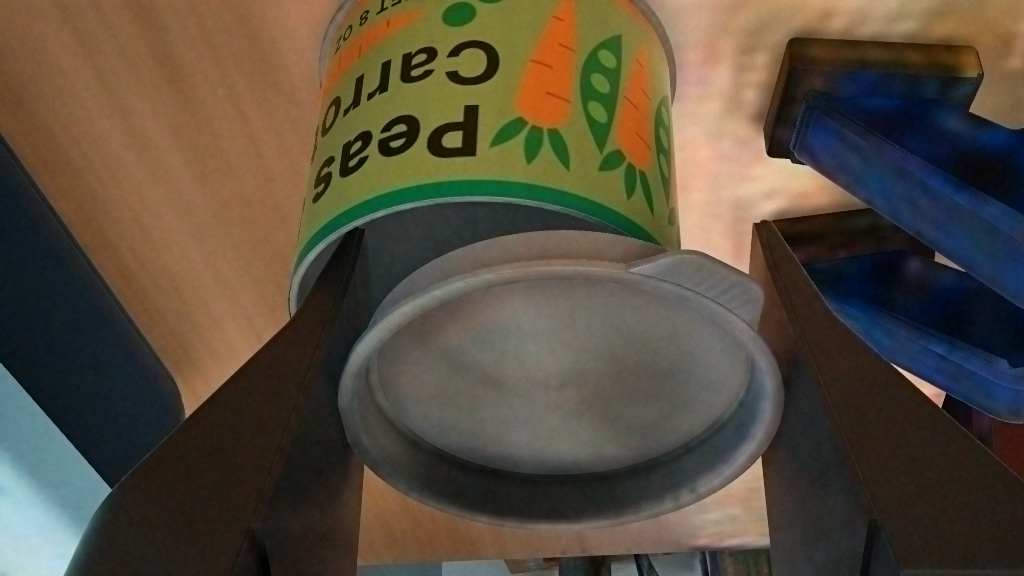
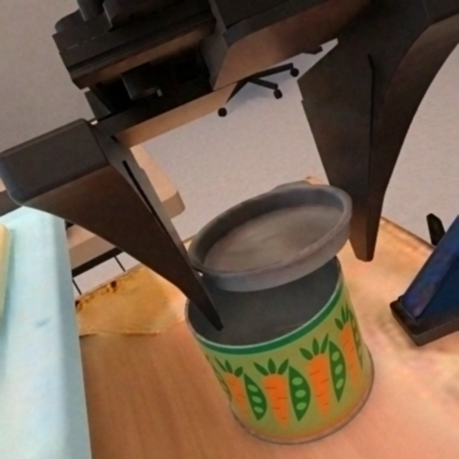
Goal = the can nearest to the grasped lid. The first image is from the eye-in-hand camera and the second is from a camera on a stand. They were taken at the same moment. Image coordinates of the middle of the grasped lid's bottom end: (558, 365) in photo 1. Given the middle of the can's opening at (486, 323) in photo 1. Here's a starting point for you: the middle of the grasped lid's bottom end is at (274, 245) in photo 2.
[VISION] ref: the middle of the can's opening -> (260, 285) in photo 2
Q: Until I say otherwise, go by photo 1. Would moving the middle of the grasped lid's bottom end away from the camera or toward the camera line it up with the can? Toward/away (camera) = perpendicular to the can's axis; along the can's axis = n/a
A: away
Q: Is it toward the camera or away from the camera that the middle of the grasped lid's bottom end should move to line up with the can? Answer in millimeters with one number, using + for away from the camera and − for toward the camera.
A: 5.4
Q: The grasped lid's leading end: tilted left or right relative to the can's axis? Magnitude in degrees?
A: 0.9° left
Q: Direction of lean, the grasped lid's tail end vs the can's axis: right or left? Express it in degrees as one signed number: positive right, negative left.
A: 0.9
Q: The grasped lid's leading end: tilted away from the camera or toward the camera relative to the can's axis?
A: away
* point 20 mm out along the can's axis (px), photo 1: (482, 432)
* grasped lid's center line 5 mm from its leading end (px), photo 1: (559, 391)
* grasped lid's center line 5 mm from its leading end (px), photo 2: (270, 234)
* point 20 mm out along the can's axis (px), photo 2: (243, 245)
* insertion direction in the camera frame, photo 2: [0.34, 0.80, 0.49]
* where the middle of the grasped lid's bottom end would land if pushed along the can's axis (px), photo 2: (282, 267)
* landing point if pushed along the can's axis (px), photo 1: (559, 305)
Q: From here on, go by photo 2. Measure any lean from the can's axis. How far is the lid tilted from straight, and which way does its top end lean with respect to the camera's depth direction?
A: 6.1 degrees, top end away from the camera
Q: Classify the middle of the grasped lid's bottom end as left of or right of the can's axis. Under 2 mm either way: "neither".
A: right
